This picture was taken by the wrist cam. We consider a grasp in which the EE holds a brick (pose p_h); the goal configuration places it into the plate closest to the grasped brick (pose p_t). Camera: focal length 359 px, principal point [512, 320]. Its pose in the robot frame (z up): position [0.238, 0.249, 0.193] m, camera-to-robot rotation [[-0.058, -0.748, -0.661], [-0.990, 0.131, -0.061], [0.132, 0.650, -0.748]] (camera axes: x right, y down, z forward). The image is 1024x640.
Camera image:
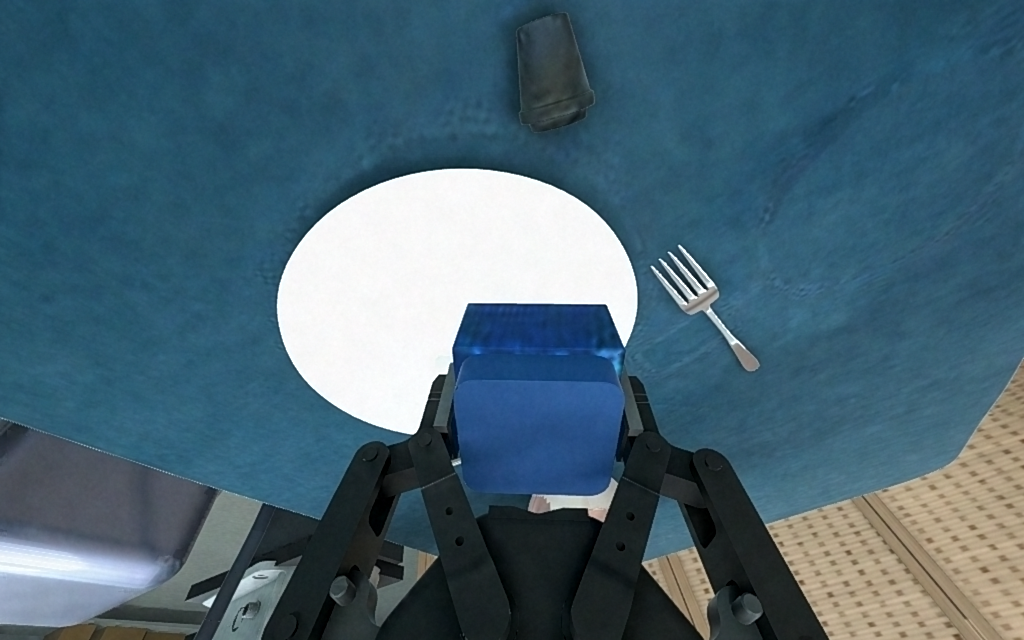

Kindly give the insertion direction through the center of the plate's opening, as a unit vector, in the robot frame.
[0.00, 0.00, -1.00]
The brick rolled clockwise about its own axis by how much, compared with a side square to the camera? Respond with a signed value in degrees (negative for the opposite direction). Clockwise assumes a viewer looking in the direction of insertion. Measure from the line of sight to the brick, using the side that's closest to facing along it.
+2
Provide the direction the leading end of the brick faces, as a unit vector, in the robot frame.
[-0.22, -0.16, -0.96]
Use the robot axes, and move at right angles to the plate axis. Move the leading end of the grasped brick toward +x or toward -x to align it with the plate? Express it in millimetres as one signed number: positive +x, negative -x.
-17.6
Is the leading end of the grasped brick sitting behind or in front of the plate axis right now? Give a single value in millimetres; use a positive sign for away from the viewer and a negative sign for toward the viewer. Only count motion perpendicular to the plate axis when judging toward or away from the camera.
-16.9
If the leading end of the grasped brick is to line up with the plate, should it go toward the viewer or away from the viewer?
Away
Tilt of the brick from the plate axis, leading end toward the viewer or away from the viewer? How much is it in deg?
Away, 13°
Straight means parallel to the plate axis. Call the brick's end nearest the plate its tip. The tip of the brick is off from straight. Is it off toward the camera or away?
away
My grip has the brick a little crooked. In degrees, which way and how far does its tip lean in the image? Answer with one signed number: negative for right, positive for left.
-9°
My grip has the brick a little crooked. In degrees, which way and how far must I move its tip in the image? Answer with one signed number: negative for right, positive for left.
9°
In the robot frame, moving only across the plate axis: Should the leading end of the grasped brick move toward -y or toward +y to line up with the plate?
+y
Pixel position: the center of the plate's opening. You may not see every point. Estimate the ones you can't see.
[469, 343]
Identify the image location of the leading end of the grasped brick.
[535, 360]
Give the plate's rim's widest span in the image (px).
346 px
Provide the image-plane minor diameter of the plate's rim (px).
255 px
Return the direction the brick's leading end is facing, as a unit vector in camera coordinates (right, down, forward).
[0.05, -0.48, 0.87]
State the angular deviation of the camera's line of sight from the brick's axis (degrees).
35°
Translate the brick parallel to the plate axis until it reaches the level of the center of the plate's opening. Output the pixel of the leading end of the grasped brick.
[524, 314]
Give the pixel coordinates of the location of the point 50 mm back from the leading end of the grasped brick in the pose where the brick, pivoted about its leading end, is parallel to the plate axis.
[557, 451]
